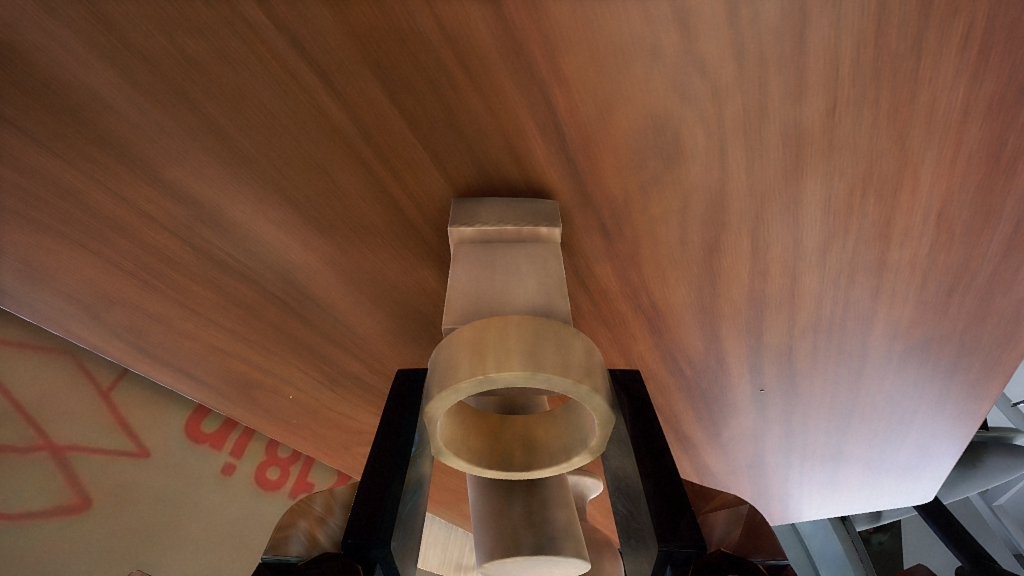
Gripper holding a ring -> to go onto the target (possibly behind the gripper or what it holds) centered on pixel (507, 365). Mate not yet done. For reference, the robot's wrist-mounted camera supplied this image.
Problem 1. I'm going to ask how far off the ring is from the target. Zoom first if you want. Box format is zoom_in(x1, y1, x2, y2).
zoom_in(400, 230, 660, 490)
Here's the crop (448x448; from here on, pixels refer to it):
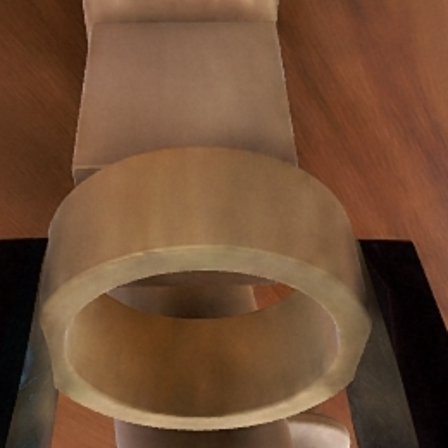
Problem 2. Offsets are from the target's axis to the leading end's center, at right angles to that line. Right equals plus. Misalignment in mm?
1.9 mm
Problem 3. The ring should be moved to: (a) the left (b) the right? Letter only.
a
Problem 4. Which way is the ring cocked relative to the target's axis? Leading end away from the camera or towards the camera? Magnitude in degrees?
4.2° away
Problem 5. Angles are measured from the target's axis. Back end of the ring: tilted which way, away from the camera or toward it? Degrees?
Toward the camera, 4.2°
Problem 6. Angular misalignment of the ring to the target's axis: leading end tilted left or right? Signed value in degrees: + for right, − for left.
0.5
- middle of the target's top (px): [185, 234]
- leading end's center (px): [200, 249]
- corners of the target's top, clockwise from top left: [68, 169], [299, 165], [280, 286], [92, 290]
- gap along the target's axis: 2.5 mm
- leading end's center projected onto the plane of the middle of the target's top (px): [199, 234]
